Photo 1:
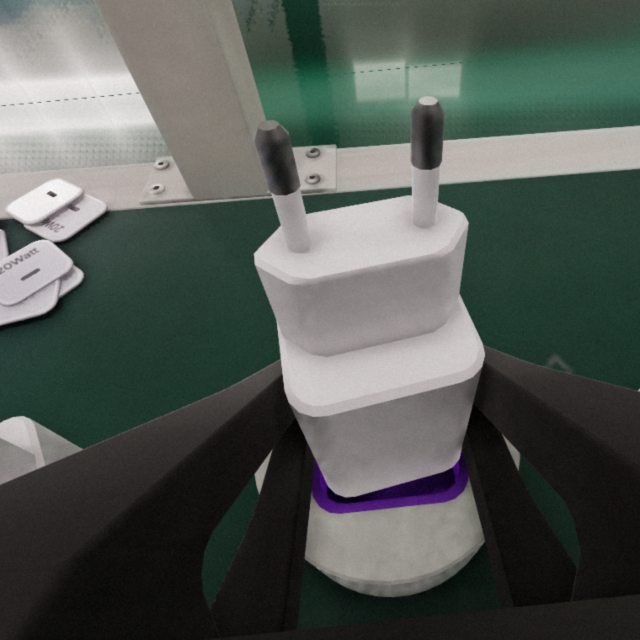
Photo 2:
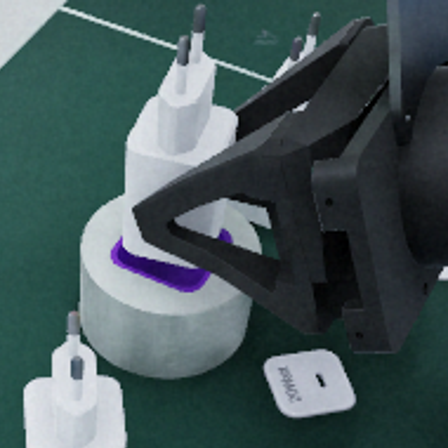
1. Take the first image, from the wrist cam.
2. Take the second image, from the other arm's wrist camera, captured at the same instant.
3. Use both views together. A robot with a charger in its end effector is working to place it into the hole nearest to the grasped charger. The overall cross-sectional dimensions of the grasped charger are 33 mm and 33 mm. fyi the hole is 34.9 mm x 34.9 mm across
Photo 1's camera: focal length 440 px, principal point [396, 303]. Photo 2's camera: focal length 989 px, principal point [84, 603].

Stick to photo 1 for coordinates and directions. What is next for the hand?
Roll the charger 9.3° clockwise, as seen from its rear end. Then guide it straight in.
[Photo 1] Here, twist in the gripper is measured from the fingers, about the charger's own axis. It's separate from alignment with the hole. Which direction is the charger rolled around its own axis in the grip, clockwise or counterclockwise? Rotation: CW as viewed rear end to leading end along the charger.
counterclockwise
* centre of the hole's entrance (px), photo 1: [386, 428]
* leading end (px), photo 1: [383, 419]
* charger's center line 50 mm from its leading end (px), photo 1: [369, 290]
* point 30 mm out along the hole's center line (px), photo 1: [379, 374]
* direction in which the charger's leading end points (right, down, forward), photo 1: [0.02, 0.63, 0.78]
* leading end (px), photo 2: [173, 233]
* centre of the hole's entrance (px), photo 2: [171, 247]
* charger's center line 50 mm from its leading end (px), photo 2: [184, 111]
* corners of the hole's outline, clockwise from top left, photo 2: [151, 204], [231, 235], [192, 292], [110, 258]
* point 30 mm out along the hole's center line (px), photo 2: [179, 180]
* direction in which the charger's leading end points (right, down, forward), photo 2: [0.00, 0.50, 0.87]
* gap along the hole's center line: 7 mm
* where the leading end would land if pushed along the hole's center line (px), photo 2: [171, 247]
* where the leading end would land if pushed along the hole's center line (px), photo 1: [384, 429]
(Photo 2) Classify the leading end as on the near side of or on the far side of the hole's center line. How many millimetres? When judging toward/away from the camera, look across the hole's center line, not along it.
0 mm
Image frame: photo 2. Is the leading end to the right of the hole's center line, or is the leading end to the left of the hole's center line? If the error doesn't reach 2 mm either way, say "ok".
ok
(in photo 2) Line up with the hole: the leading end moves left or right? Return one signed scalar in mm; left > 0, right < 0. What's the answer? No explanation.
0
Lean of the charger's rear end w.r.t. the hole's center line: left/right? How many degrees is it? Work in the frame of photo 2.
left, 1.4°
